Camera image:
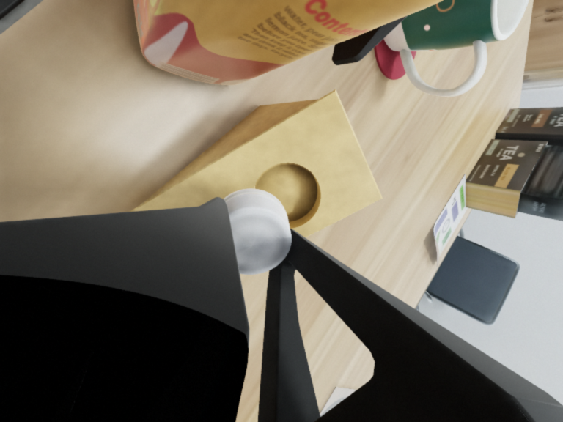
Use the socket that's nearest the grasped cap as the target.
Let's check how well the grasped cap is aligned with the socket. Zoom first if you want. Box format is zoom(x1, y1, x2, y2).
zoom(140, 110, 330, 300)
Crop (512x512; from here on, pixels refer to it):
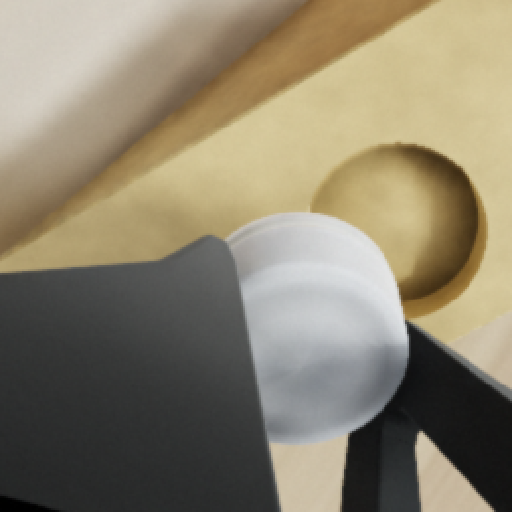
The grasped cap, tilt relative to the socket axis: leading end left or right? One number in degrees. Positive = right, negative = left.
-8
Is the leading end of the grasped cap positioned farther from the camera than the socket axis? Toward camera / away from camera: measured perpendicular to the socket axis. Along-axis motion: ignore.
Yes
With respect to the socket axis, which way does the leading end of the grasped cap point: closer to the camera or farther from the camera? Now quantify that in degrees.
Closer, 8°
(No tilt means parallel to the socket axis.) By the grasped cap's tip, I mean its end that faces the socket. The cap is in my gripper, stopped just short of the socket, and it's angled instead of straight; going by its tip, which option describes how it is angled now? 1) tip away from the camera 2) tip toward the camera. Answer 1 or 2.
2
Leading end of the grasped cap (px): [298, 303]
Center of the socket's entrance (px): [396, 236]
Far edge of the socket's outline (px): [389, 320]
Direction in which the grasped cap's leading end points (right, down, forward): [-0.15, -0.45, 0.88]
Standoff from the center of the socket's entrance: 23.1 mm
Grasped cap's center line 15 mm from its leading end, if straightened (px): [287, 346]
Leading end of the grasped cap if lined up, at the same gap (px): [403, 276]
